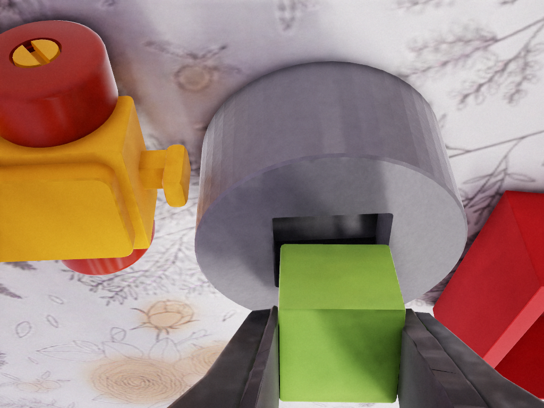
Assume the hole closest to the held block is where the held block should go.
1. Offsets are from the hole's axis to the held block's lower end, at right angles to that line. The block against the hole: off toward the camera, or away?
away
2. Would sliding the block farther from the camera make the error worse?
Yes
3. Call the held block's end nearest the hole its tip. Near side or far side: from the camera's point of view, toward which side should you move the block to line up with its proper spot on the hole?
Near side
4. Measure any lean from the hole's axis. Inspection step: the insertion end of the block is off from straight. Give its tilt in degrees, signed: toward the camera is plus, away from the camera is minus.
-21°
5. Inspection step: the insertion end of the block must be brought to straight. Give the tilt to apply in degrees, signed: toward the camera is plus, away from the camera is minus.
21°
